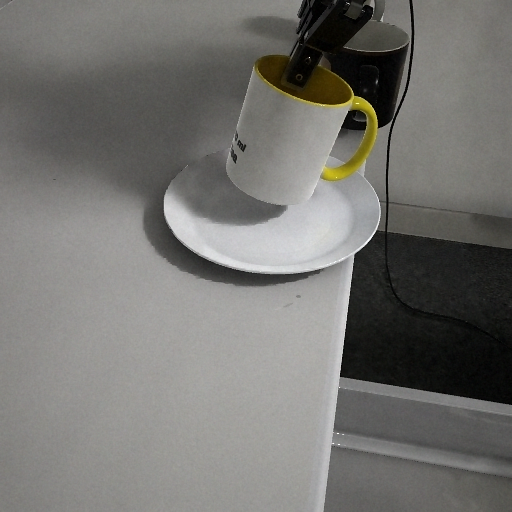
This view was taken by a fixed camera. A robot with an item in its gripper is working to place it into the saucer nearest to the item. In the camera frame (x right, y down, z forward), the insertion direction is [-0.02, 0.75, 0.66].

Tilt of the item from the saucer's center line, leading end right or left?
left
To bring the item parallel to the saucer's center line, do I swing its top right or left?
left
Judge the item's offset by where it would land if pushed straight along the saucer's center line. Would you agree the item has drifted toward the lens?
No
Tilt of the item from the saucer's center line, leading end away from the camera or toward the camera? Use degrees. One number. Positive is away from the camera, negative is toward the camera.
-1.9
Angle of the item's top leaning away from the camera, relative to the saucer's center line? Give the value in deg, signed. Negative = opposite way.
1.9
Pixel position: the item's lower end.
[269, 178]
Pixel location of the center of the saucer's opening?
[272, 199]
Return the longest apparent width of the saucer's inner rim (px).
211
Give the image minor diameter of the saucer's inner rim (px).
124
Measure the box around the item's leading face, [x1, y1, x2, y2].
[225, 153, 312, 206]
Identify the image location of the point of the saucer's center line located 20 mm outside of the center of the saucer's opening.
[273, 180]
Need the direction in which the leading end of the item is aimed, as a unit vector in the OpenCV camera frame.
[-0.28, 0.74, 0.61]
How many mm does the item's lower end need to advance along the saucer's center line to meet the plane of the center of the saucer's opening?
14 mm
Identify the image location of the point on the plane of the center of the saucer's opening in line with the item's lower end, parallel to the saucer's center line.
[268, 191]
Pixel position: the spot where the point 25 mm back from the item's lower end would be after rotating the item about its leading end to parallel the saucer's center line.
[270, 153]
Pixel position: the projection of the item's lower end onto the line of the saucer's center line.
[273, 186]
